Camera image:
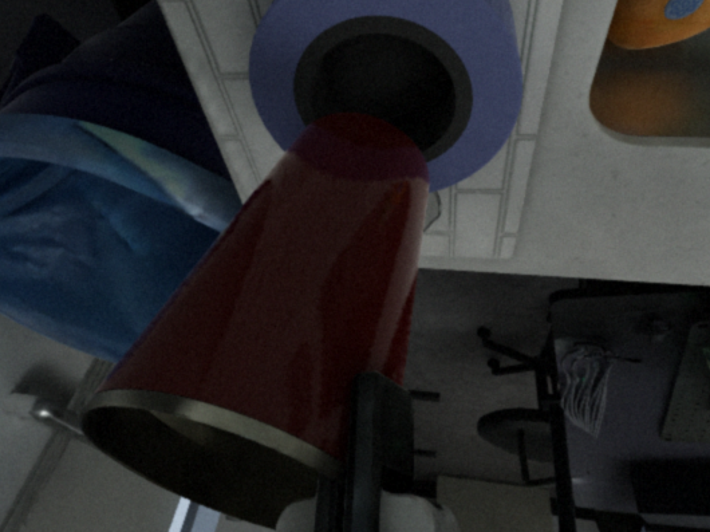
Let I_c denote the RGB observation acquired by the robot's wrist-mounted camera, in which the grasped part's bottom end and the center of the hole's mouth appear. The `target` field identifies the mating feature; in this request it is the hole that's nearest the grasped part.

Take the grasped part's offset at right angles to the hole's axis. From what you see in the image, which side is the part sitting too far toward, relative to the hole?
The left
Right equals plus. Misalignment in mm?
-3.1 mm
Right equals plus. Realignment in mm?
3.1 mm
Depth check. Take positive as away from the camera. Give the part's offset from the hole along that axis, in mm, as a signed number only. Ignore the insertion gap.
+20.5
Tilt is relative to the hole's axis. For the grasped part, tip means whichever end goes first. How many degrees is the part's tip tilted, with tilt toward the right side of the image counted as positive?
7°
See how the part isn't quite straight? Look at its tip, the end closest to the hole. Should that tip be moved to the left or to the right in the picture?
Left
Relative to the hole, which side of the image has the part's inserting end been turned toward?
Right
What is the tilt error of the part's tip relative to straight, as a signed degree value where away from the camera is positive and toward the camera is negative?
+4°
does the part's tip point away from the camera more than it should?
yes
